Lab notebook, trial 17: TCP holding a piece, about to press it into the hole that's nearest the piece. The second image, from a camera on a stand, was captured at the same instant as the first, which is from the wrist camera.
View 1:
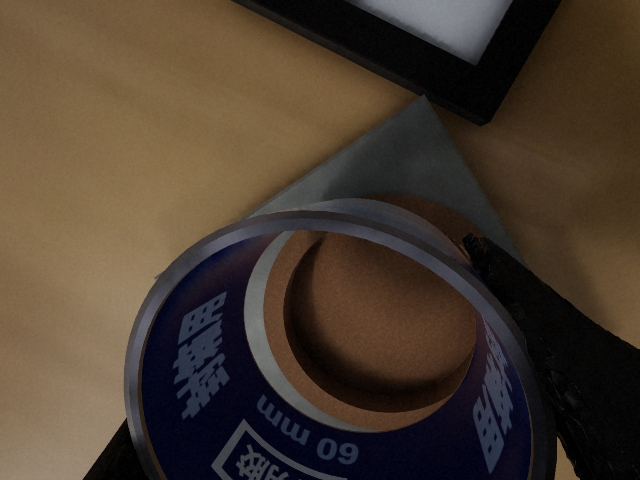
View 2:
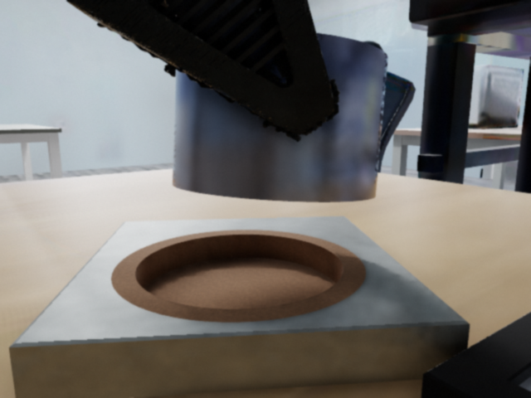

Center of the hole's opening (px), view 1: x=384, y=319
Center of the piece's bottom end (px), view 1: x=351, y=325
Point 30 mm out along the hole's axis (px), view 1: x=387, y=353
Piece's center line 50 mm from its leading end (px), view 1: x=314, y=419
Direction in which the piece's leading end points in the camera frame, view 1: [0.23, -0.15, 0.96]
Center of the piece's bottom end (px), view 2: x=273, y=188
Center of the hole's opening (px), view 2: x=240, y=262
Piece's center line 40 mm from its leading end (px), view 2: x=279, y=90
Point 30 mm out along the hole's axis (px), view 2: x=239, y=193
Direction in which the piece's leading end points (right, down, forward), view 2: [-0.06, 0.99, 0.12]
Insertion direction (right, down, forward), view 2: [0.00, 0.98, 0.20]
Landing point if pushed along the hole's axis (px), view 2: x=273, y=258
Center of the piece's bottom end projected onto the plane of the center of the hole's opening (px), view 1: x=355, y=295

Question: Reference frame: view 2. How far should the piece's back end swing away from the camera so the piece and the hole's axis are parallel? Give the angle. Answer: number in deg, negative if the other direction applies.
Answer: -4

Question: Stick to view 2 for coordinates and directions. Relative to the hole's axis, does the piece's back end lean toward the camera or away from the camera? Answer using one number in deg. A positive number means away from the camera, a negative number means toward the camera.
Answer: 4

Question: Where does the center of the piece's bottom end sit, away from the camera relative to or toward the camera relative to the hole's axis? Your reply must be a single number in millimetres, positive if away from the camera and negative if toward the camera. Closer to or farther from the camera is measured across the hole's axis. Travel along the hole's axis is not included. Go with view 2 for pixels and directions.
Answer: 6

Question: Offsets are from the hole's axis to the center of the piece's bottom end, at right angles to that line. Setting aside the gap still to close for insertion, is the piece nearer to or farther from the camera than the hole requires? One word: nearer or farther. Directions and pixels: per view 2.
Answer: farther

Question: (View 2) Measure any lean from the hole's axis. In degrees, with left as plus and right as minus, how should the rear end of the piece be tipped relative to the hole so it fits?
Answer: +3°

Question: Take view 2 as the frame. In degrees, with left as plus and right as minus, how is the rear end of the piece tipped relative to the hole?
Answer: -3°

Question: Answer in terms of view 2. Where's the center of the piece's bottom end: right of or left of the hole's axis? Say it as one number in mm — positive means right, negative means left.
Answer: 14
